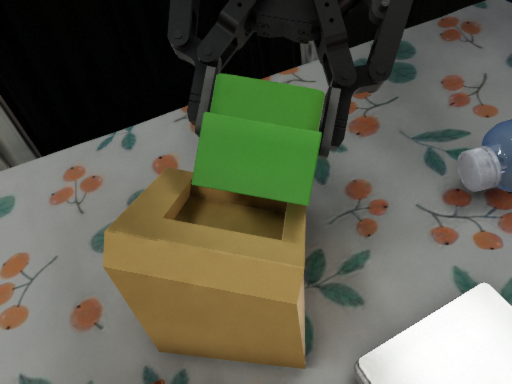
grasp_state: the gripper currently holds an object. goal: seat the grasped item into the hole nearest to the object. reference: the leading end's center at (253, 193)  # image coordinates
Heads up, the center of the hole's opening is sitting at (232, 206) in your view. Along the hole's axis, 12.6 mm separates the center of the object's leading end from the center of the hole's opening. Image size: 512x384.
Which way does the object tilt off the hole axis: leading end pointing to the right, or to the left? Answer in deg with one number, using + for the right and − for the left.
-1
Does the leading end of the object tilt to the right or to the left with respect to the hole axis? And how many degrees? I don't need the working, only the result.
1° left
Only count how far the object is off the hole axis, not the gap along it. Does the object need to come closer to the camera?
No.
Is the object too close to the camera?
Yes.
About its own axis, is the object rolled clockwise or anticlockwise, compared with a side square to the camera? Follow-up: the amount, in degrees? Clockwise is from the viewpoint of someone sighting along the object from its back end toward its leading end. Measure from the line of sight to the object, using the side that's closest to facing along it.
4° clockwise
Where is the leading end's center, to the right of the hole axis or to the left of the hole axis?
right
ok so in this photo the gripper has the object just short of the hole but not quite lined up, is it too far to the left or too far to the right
too far to the right
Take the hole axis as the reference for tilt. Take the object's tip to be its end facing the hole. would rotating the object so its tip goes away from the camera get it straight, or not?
yes
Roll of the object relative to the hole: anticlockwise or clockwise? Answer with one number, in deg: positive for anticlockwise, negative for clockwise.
-1
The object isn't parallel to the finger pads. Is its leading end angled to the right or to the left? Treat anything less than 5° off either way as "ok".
ok
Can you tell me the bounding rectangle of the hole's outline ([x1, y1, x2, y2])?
[162, 179, 288, 240]
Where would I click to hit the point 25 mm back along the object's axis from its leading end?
(261, 151)
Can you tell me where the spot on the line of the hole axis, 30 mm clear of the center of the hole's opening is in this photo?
(238, 159)
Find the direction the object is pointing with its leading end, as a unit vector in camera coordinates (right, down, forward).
[-0.18, 0.98, 0.04]
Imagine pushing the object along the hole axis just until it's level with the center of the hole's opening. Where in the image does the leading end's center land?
(250, 213)
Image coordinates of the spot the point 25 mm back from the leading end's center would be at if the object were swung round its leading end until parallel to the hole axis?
(260, 152)
